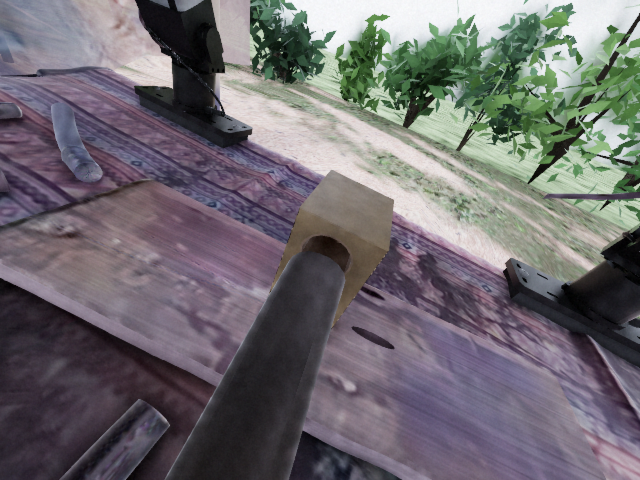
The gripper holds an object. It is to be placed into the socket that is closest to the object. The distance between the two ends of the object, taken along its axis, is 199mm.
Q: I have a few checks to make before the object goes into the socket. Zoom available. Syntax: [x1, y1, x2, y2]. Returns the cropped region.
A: [40, 90, 430, 480]
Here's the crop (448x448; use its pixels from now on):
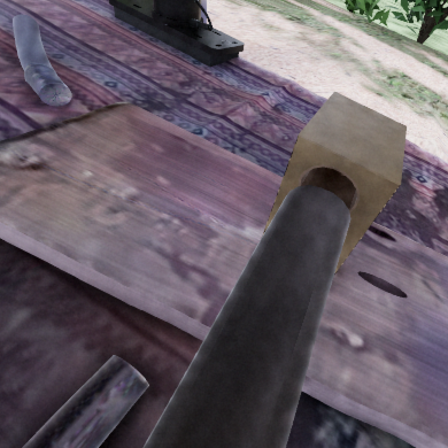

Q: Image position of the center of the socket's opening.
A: (328, 192)

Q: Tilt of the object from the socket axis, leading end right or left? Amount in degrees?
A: Left, 2°

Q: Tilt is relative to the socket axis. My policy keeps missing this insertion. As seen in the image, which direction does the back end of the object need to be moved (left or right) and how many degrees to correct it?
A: Left, 2 degrees

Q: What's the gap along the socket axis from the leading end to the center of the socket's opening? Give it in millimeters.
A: 24.2 mm

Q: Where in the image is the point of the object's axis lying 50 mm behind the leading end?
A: (243, 388)

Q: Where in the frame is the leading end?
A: (316, 211)

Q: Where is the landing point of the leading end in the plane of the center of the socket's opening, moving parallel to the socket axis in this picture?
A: (334, 173)

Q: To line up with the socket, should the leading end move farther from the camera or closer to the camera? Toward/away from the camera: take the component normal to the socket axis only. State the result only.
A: Farther

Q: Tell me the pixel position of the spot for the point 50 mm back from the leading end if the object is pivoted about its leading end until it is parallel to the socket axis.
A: (238, 379)

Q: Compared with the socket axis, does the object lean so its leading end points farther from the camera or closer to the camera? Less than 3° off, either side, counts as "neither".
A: Closer
